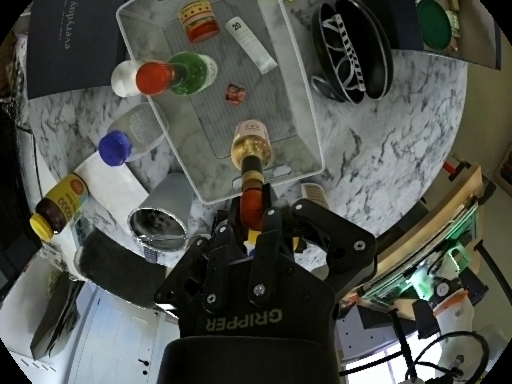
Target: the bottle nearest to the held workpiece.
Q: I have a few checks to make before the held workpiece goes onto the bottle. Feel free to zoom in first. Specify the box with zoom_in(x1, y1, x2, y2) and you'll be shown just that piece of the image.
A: zoom_in(200, 150, 300, 250)
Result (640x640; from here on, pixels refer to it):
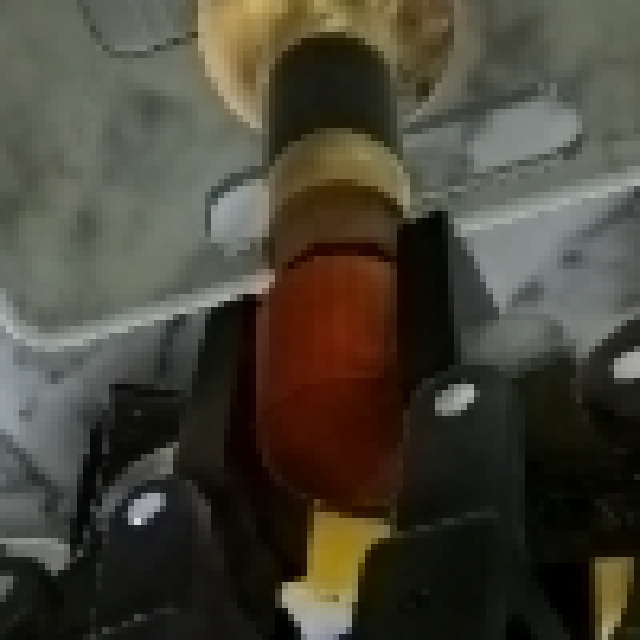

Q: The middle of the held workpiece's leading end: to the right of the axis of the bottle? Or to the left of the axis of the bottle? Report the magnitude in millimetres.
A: right, 0.2 mm

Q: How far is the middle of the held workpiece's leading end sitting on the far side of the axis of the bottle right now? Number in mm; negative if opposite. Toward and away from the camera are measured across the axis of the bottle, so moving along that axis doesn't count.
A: 2.9

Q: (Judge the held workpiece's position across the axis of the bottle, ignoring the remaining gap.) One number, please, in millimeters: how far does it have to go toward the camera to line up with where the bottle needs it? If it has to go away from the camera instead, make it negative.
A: +2.9 mm

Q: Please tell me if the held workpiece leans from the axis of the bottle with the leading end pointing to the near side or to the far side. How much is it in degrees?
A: near side, 2°
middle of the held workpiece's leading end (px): (346, 324)
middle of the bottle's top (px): (343, 297)
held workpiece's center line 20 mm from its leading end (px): (344, 430)
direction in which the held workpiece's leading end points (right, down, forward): [0.01, -0.59, 0.81]
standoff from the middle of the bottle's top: 2.0 mm
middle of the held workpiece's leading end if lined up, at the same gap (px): (344, 306)
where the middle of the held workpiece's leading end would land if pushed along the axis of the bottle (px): (346, 315)
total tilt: 3°
